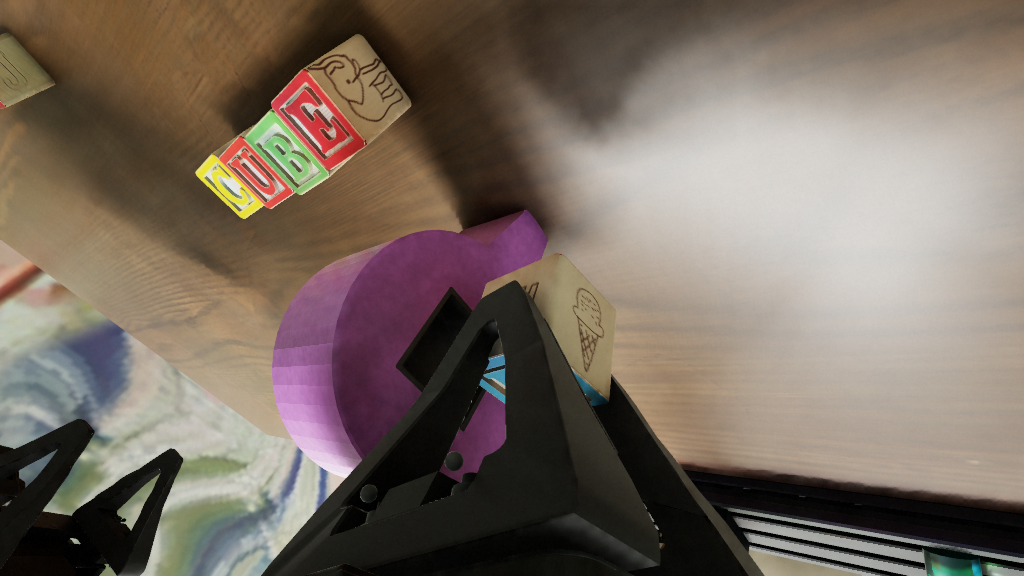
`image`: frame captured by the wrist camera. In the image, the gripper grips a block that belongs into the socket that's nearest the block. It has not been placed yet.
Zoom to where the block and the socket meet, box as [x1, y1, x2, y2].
[300, 190, 630, 520]
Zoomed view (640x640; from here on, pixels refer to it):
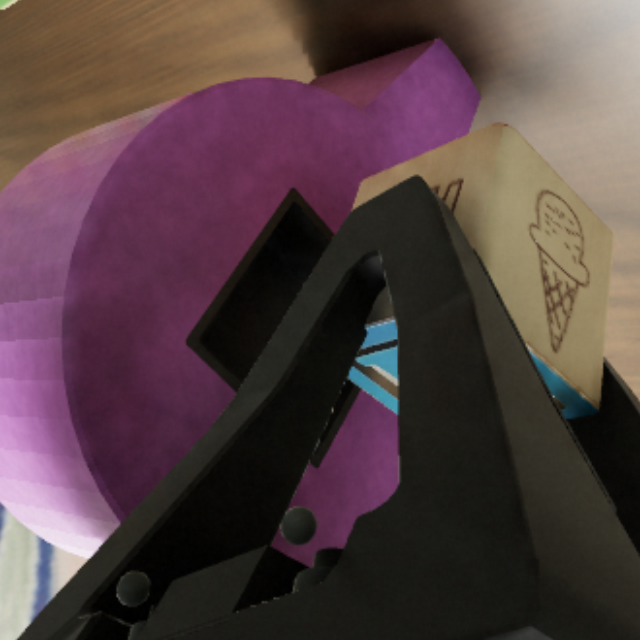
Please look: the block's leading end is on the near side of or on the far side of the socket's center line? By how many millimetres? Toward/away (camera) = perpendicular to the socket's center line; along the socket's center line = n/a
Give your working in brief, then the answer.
Leading end at (395, 312), socket at (305, 326)
Gap along the axis ≈ 23.2 mm
Pushed straight in, it lands at (298, 318)
Its miss has a component of 6.5 px to the near side
Scale that way ≈ 4.48 px/mm
Offset = 6.5 / 4.48 = 1.5 mm
=> near side, 1.5 mm
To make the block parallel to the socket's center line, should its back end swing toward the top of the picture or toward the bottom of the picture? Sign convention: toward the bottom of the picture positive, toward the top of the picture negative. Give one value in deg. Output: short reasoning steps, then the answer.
Leading end at (395, 312)
20 mm back along its center line: (498, 280)
If it were straight, that would be at (497, 305)
The difference has a component of 24.7 px toward the top of the picture
At about 7.13 px/mm, that's 24.7 / 7.13 = 3.5 mm
Its back end leans asin(3.5 / 20) = 10° that way, so its leading end points toward the bottom of the picture
=> 10
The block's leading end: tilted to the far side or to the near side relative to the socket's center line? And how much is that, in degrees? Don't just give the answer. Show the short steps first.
If it were straight, the block would be seen about 46° from end-on
It's seen about 50° from end-on
Its back end leans 50 - 46 = 4° to the far side, so its leading end points to the near side
=> near side, 4°
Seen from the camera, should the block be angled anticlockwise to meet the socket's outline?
No
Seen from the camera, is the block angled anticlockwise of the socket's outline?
Yes
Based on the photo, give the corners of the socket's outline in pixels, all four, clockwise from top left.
(294, 199), (393, 314), (316, 455), (197, 340)
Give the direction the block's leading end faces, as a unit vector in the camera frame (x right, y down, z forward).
[-0.74, 0.30, 0.60]
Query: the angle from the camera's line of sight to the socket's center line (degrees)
40°
